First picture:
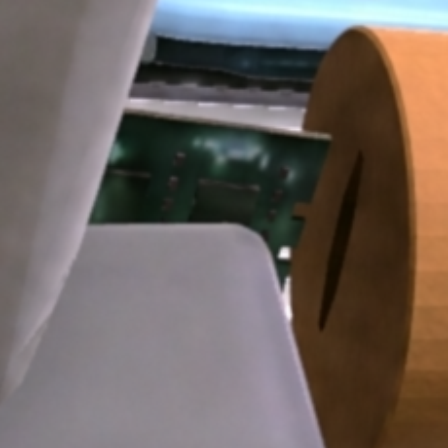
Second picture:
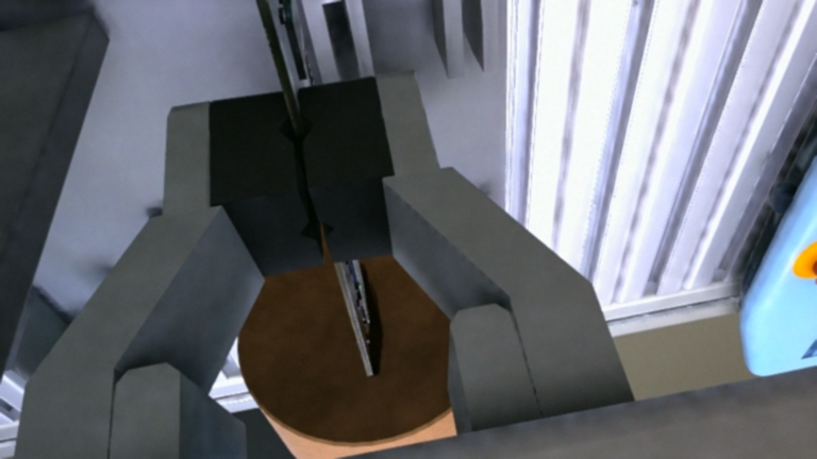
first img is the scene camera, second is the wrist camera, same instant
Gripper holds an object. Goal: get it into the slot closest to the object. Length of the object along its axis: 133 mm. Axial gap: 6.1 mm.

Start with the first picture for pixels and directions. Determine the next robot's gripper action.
Swing the object's rear end 5 deg down in the image, pivoting on its leading end. Move the object 0.31 cm down in the image and 0.30 cm away from the camera. Then push it straight in.
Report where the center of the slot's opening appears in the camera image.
(339, 244)
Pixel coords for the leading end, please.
(304, 221)
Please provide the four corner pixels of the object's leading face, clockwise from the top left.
(330, 135), (331, 139), (280, 302), (279, 297)
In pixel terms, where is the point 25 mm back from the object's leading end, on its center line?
(127, 202)
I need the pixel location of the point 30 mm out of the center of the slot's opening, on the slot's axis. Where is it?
(130, 240)
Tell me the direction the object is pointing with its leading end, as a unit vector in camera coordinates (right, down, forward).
[0.95, 0.15, 0.29]
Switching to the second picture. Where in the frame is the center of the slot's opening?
(366, 315)
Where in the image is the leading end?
(362, 316)
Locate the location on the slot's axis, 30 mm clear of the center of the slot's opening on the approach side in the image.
(341, 235)
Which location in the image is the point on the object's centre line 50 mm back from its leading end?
(321, 169)
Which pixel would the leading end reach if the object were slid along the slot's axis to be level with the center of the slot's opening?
(366, 330)
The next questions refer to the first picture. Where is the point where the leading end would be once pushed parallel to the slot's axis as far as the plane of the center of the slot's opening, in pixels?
(345, 222)
